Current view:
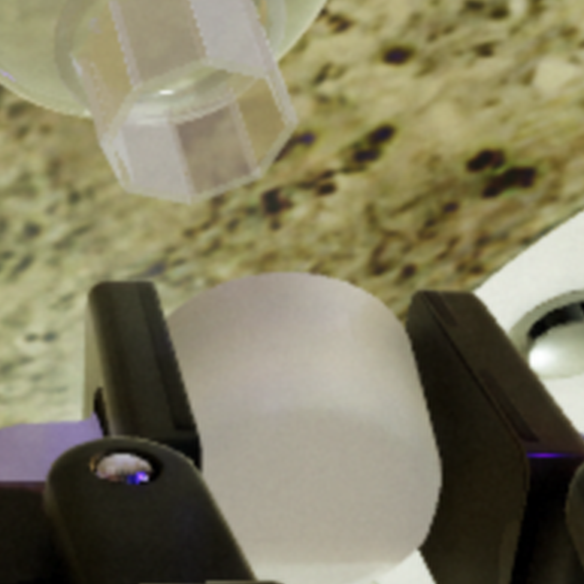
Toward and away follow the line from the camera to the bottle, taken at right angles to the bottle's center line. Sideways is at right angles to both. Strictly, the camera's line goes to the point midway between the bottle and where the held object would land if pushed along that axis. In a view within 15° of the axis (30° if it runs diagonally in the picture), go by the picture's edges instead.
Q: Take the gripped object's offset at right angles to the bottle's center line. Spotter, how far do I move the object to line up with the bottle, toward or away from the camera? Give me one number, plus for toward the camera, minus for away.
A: +3.2 mm
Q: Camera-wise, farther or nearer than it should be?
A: Farther
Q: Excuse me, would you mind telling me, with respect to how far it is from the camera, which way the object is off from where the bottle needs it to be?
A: Too far from the camera
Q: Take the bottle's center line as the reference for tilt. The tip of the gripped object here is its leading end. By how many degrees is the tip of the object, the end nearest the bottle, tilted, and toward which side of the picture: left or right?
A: 5° to the right
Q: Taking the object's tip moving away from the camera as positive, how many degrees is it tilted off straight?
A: 11°
